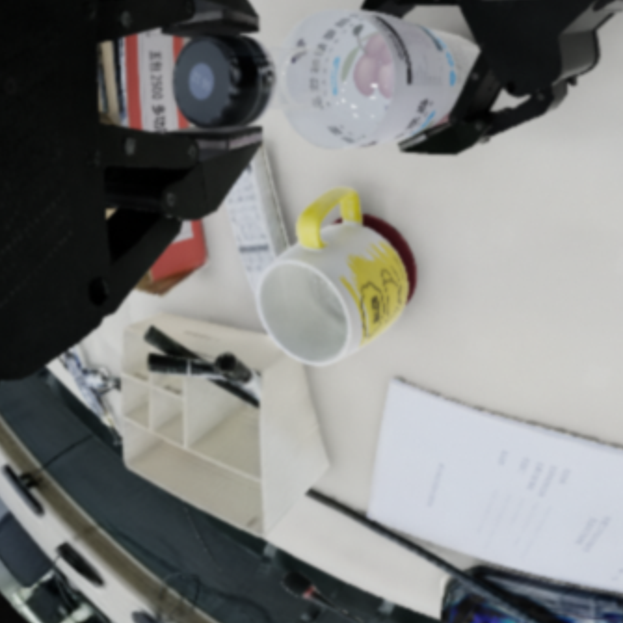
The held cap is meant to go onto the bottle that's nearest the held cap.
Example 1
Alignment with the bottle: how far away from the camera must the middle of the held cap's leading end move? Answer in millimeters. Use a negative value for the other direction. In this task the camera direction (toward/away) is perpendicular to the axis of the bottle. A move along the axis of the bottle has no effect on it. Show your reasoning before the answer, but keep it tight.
Leading end at (241, 80), bottle at (278, 78)
Gap along the axis ≈ 23.2 mm
Pushed straight on, it lands at (281, 80)
Its miss has a component of 3.4 px closer to the camera
Scale that way ≈ 1.98 px/mm
Offset = 3.4 / 1.98 = 1.7 mm
So: 1.7

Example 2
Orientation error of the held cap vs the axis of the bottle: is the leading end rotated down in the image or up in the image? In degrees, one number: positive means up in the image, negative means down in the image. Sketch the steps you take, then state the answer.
Leading end at (241, 80)
20 mm back along its center line: (201, 81)
If it were straight, that would be at (199, 81)
The difference has a component of 0.0 px down in the image
At about 3.16 px/mm, that's 0.0 / 3.16 = 0.0 mm
Its tail end leans asin(0.0 / 20) = 0° that way
So: 0

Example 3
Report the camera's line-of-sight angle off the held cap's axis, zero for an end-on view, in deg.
40

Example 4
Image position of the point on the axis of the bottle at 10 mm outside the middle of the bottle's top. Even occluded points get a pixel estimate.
(261, 78)

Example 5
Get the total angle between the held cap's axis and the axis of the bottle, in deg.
3
